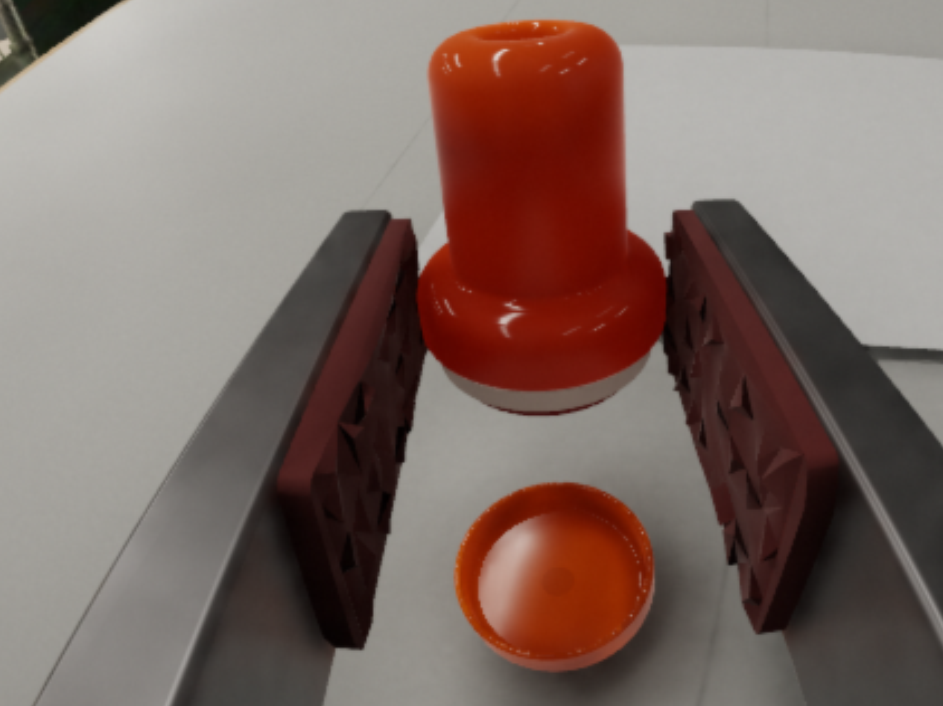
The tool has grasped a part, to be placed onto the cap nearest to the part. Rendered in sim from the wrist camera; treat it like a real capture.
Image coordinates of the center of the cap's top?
[551, 565]
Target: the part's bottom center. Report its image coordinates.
[546, 356]
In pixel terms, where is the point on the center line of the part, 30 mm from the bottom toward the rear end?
[526, 88]
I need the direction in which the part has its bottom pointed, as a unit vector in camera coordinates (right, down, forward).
[0.07, 0.91, 0.41]
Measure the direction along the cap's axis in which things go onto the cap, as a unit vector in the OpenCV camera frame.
[0.17, 0.78, 0.60]
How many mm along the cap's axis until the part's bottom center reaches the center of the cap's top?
24 mm
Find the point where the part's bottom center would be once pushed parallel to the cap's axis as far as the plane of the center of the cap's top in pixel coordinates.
[571, 467]
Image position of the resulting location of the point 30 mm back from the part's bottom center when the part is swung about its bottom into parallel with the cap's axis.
[493, 122]
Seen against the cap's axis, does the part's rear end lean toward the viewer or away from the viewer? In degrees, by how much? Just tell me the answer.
Away, 12 deg
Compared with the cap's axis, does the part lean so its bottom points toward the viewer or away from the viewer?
Toward
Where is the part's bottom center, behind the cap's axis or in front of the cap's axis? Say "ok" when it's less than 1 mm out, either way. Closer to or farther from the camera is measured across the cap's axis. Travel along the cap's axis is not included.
Behind
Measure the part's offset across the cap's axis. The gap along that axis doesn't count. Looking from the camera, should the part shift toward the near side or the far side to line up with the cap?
Near side
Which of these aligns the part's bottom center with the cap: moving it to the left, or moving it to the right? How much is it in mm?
Left, 6 mm
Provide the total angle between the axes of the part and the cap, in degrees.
14 deg
